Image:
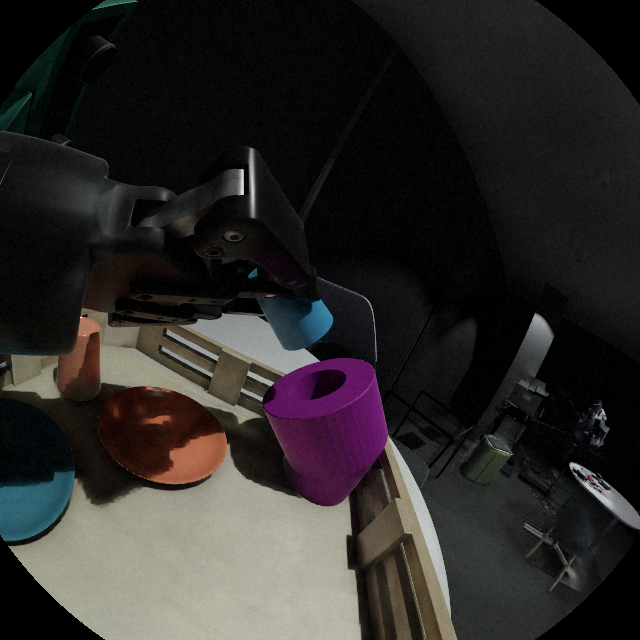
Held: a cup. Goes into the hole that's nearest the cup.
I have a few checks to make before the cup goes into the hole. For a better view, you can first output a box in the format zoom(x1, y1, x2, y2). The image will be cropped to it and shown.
zoom(230, 280, 390, 440)
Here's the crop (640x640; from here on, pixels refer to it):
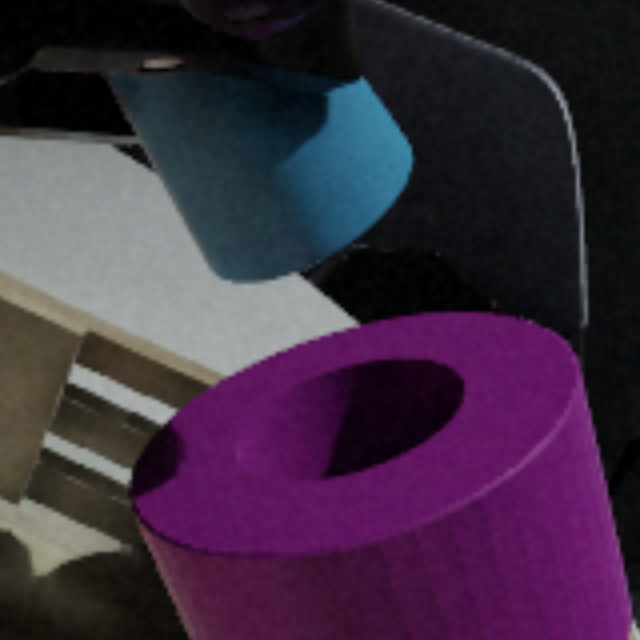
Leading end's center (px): (307, 203)
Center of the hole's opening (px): (348, 415)
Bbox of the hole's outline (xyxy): [234, 358, 464, 481]
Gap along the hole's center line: 0.039 m
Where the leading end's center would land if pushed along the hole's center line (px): (369, 398)
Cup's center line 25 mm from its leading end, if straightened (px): (265, 66)

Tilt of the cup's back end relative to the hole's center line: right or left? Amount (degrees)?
Left, 14°

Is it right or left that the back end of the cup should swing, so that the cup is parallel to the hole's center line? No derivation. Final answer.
Right

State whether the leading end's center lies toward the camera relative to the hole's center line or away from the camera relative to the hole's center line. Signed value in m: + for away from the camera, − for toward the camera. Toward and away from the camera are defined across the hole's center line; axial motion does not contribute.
+0.004

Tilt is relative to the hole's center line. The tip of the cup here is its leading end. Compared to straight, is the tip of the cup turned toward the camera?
No
